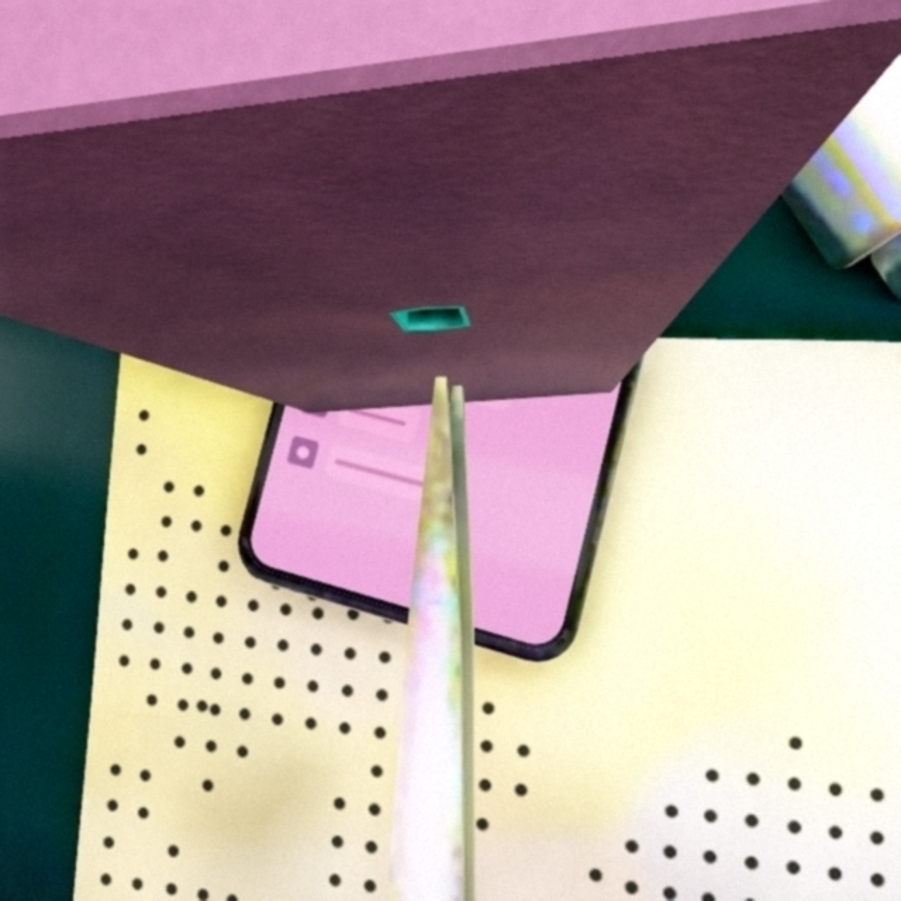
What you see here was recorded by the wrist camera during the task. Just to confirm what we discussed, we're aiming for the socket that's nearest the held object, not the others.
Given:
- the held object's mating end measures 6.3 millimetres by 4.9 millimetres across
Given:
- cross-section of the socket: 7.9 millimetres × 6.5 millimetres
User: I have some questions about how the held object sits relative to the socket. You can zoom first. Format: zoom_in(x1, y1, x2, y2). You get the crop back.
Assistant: zoom_in(160, 230, 610, 680)
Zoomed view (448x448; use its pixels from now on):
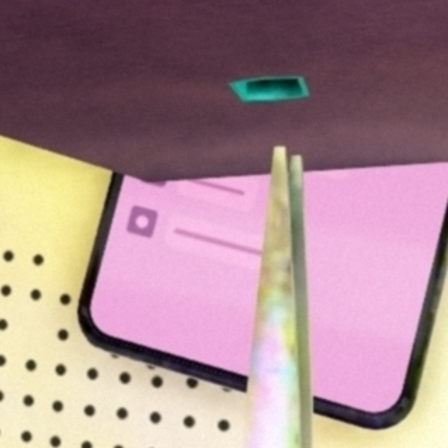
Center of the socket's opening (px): (270, 89)
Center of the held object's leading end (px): (288, 150)
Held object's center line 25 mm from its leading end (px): (280, 366)
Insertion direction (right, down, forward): [-0.05, -1.00, 0.06]
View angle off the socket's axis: 75.0 degrees
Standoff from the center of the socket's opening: 5.6 mm
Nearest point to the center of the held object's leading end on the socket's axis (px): (273, 140)
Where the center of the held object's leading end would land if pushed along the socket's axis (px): (286, 103)

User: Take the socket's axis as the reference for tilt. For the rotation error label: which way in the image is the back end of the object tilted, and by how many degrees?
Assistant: Left, 5.1°

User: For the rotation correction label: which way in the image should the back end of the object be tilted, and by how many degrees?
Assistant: Right, 5.1°

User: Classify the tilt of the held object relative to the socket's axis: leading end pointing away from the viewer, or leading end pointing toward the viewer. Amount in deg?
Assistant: Away, 0.5 degrees

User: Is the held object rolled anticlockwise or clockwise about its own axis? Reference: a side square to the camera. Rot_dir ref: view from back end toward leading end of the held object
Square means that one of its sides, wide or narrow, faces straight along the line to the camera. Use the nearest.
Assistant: Anticlockwise

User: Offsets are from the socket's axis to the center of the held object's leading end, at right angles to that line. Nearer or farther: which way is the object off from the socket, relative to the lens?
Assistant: Farther

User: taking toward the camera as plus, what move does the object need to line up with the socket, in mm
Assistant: +6.6 mm

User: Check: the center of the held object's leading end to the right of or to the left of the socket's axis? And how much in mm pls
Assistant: Right, 1.7 mm

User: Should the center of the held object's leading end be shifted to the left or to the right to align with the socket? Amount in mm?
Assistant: Left, 1.7 mm

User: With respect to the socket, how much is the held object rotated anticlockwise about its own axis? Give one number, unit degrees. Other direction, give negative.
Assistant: 13.2

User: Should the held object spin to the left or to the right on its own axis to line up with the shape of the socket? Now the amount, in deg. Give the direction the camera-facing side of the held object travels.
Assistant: Right, 13.2 degrees
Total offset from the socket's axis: 6.8 mm
